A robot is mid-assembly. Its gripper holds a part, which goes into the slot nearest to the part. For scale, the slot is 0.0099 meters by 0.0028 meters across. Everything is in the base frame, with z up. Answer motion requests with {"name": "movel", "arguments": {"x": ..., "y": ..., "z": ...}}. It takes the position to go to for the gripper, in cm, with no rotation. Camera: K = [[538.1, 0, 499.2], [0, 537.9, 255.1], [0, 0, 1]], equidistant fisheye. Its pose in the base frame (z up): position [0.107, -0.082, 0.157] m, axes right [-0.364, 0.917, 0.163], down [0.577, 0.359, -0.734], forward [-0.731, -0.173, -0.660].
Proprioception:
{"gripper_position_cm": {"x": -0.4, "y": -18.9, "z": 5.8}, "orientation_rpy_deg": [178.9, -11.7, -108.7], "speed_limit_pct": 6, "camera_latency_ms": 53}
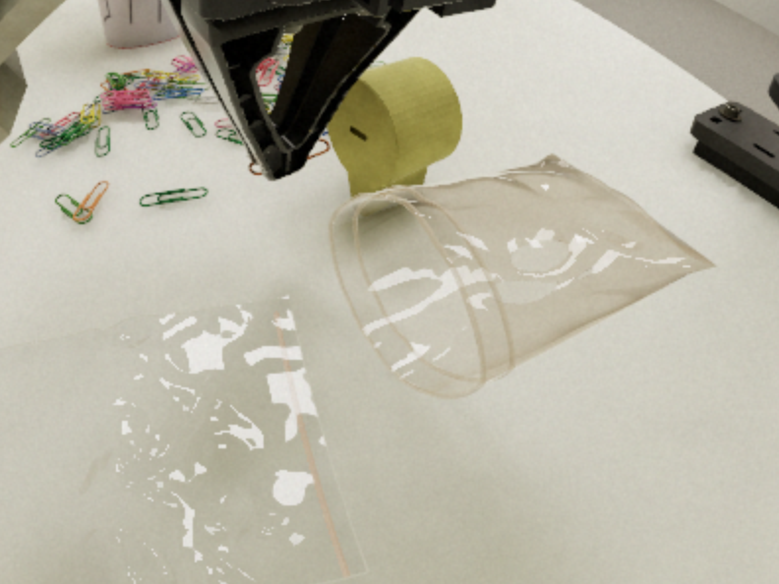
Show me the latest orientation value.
[178.9, -11.7, -108.7]
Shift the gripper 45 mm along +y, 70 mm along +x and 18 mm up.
{"name": "movel", "arguments": {"x": 6.6, "y": -14.4, "z": 7.6}}
